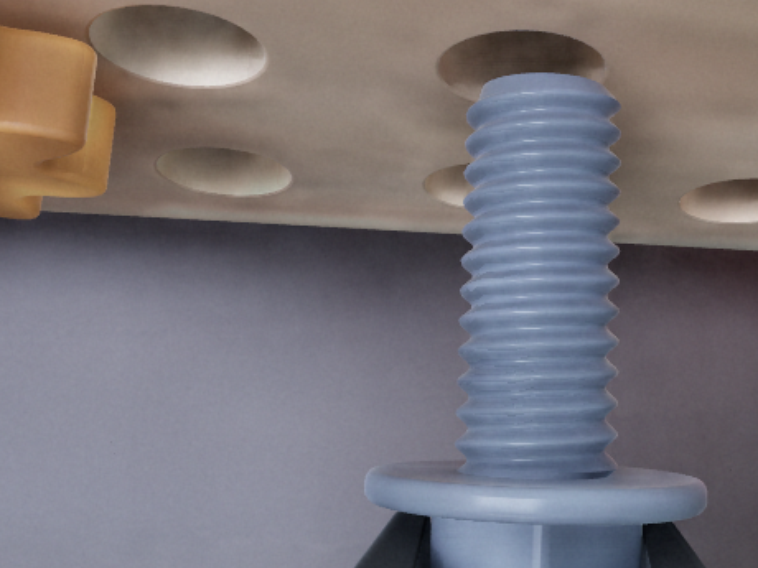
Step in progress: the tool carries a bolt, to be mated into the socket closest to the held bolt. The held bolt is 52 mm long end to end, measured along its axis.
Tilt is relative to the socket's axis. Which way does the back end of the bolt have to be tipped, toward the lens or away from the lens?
Toward the lens
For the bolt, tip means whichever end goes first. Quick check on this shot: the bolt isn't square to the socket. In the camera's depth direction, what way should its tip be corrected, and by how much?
Away from the camera, 11°
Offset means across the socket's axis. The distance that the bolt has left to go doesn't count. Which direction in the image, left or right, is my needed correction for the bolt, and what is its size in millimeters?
Left, 2.8 mm
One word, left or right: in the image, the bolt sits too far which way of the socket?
right
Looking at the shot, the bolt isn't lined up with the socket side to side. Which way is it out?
Right
